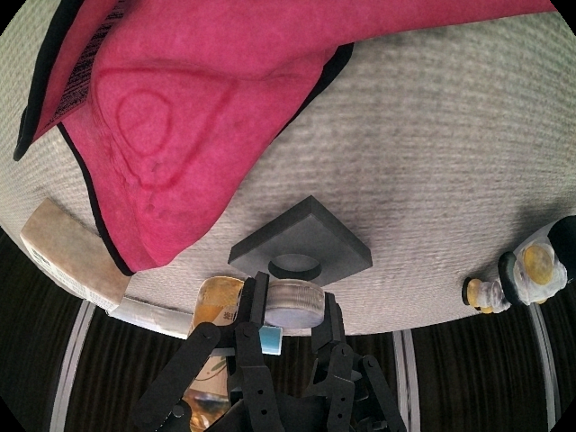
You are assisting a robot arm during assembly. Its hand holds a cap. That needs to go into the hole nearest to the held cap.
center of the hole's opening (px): [294, 269]
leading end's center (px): [293, 294]
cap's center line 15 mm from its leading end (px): [291, 315]
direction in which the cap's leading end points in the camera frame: [0.09, -0.70, 0.71]
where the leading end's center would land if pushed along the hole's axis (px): [295, 258]
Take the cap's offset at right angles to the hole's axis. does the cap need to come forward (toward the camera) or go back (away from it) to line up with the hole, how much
back, 15 mm
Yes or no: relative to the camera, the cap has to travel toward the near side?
No
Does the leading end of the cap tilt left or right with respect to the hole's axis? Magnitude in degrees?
right, 1°
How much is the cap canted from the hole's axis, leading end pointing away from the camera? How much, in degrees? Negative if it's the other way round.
0
